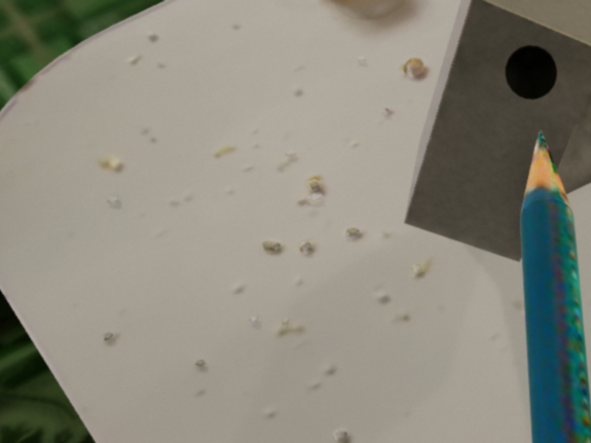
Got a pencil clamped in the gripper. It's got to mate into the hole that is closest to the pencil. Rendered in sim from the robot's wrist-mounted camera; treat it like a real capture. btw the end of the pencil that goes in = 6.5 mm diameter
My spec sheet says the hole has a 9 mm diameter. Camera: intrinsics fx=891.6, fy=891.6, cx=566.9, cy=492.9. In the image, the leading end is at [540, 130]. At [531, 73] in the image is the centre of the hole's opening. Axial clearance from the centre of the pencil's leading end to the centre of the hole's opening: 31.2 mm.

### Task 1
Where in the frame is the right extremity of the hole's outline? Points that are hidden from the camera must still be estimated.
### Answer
[557, 72]

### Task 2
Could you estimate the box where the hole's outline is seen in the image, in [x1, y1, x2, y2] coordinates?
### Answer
[505, 45, 556, 99]

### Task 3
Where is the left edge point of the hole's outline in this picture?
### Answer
[505, 73]

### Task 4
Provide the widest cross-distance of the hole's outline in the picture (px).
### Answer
54

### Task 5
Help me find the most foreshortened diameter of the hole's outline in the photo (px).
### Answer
51

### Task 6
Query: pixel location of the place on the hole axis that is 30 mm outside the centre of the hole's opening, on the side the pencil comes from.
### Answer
[532, 146]

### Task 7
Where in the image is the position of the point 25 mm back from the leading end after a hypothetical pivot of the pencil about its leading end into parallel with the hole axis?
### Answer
[543, 211]

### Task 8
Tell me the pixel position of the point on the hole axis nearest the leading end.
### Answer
[532, 149]

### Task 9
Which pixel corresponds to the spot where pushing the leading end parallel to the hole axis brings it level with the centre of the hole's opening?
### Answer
[537, 55]

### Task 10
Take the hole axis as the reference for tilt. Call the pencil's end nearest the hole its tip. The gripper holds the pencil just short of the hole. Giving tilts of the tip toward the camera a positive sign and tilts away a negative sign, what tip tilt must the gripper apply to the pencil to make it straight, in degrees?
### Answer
-19°

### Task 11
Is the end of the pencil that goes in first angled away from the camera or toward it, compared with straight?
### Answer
toward

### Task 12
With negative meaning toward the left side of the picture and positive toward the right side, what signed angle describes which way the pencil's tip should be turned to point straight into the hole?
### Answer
+2°

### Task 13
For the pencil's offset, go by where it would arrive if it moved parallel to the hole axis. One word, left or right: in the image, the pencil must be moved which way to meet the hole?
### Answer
left

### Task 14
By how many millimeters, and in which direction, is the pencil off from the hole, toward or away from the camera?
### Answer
3 mm toward the camera
